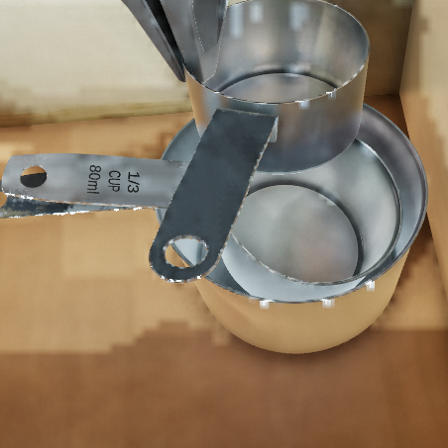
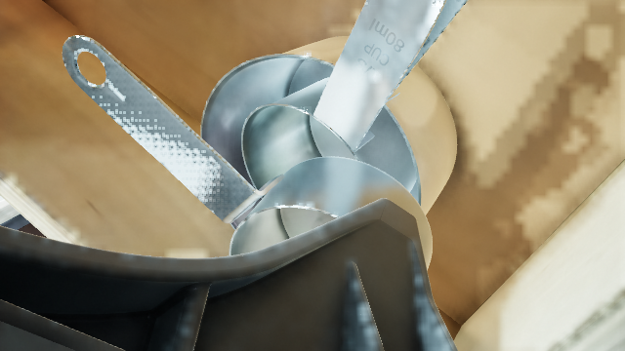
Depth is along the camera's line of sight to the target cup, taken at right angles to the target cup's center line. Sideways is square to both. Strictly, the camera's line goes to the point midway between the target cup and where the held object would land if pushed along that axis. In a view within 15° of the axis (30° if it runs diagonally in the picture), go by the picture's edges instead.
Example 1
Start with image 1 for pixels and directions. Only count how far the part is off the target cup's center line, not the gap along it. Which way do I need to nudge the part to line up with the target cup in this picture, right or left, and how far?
Right, 3.0 mm
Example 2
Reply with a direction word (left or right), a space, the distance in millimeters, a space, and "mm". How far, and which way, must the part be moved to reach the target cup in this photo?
right 3.0 mm
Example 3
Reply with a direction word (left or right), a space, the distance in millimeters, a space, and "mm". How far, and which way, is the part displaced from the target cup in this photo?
left 3.0 mm
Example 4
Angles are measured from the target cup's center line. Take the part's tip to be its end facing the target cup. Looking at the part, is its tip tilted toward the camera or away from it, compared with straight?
toward
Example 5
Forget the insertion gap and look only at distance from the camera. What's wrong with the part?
Too far from the camera.
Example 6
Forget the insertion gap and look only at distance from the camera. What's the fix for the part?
Move it toward the camera.
